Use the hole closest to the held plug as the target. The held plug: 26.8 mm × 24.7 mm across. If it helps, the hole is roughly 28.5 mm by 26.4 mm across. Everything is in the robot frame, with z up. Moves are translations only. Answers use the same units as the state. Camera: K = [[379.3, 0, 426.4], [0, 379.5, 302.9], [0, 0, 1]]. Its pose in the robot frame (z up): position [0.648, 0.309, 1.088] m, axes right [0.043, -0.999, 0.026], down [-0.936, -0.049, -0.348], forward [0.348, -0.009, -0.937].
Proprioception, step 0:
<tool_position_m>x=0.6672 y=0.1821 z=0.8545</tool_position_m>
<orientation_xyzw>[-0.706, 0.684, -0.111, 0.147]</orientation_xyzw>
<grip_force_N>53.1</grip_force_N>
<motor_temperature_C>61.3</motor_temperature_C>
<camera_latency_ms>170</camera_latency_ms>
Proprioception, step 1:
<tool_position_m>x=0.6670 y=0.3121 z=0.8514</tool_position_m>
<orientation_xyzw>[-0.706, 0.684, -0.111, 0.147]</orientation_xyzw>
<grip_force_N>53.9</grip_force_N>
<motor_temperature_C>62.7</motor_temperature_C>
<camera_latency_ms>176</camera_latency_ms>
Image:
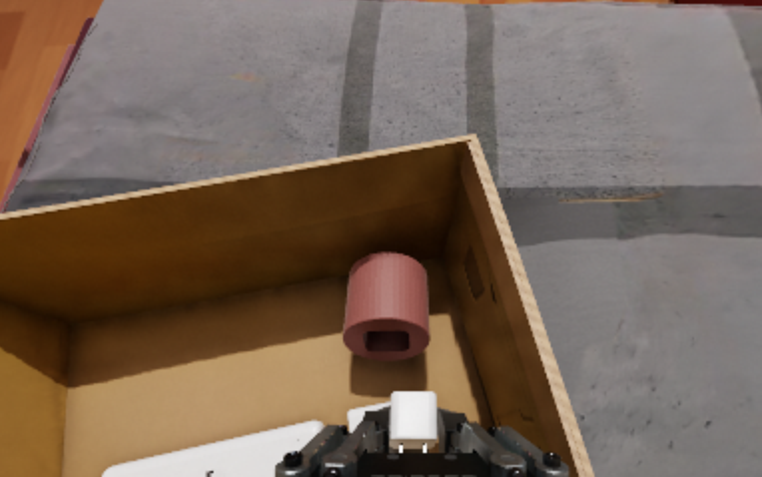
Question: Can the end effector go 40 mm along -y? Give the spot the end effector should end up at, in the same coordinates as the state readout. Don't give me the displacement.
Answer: x=0.6670 y=0.2721 z=0.8514
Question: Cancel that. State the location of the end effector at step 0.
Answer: x=0.6672 y=0.1821 z=0.8545
